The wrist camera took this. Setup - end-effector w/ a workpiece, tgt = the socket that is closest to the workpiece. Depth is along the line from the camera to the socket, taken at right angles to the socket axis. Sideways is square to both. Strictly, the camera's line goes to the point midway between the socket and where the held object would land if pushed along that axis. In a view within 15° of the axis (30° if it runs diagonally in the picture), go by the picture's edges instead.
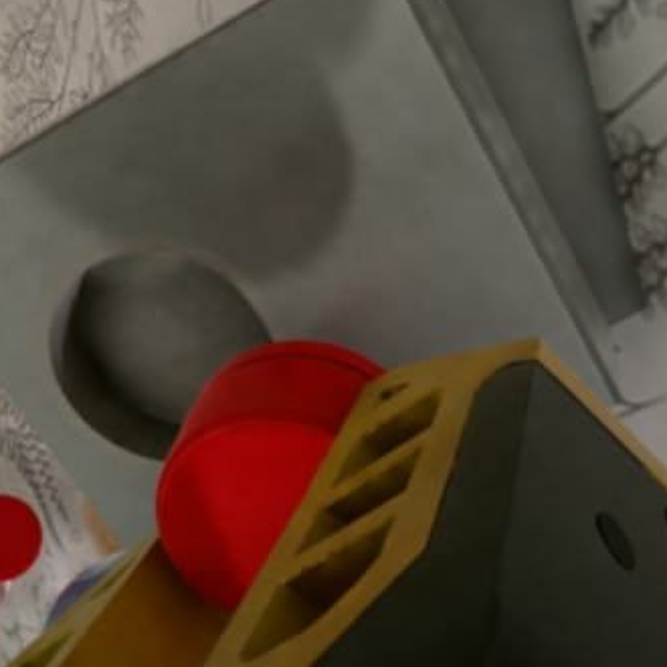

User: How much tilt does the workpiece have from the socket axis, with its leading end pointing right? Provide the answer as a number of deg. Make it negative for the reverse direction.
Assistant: +0.2
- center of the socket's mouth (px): (163, 362)
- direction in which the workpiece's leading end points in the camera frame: [0.15, -0.45, 0.88]

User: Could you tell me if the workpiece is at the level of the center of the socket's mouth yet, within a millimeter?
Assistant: no
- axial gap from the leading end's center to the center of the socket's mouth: 13 mm
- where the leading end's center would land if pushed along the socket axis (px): (325, 395)
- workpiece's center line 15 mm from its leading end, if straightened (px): (287, 521)
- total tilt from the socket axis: 0.4°
